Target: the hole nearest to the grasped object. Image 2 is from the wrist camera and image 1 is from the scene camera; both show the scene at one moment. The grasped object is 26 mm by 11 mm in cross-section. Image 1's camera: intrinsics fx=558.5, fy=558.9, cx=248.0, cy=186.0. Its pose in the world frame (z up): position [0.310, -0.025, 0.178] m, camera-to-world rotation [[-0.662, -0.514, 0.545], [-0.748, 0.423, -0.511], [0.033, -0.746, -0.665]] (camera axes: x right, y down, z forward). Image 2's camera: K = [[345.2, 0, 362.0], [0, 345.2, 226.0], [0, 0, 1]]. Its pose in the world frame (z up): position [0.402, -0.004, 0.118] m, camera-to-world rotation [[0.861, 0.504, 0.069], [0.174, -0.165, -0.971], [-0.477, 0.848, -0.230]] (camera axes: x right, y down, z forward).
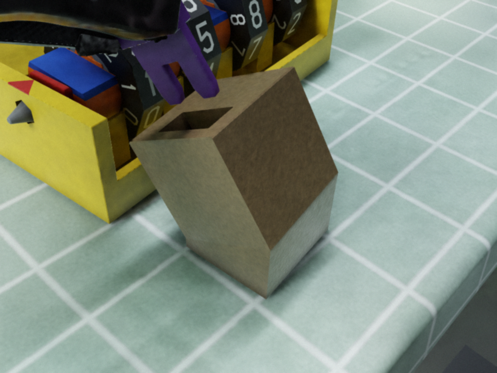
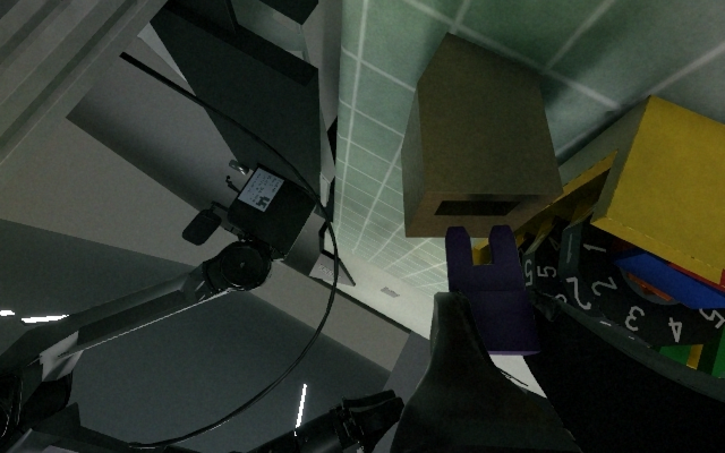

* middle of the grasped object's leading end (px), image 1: [194, 99]
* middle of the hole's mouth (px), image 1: [194, 119]
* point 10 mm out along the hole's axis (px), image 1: [181, 95]
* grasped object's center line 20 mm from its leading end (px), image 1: [166, 52]
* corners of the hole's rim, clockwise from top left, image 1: [157, 132], [182, 112], [233, 106], [208, 128]
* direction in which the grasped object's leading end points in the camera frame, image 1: [0.44, 0.74, 0.51]
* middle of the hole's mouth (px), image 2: [475, 208]
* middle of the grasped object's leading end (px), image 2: [477, 226]
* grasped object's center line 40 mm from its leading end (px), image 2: [491, 331]
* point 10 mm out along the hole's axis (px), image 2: [478, 233]
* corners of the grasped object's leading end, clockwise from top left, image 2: [447, 225], [510, 223], [508, 228], [446, 230]
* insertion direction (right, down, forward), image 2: [-0.01, -0.94, 0.35]
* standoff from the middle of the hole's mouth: 5.2 mm
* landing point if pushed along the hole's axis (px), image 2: [476, 214]
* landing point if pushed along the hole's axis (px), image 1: [201, 111]
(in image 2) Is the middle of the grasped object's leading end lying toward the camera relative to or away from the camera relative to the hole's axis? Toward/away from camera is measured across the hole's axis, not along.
away
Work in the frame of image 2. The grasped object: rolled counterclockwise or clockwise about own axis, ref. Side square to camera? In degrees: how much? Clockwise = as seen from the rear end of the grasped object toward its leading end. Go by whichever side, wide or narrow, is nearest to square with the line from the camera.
clockwise, 12.5°
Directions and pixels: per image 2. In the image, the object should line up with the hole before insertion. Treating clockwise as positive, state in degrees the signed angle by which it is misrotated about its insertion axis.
-8.9°
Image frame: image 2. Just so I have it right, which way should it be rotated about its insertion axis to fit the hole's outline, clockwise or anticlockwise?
Clockwise
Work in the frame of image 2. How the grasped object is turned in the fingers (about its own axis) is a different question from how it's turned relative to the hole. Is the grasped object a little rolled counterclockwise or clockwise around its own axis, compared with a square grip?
counterclockwise
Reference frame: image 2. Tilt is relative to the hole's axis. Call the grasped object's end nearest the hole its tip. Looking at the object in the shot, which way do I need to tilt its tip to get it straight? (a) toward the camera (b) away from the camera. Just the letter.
a
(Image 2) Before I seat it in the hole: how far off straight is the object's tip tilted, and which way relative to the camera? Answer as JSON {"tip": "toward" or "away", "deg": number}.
{"tip": "away", "deg": 6.0}
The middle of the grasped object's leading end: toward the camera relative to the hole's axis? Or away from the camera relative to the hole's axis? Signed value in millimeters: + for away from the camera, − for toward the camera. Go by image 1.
5.3
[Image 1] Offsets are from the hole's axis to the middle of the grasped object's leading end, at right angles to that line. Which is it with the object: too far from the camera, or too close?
Too far from the camera, 5.3 mm.
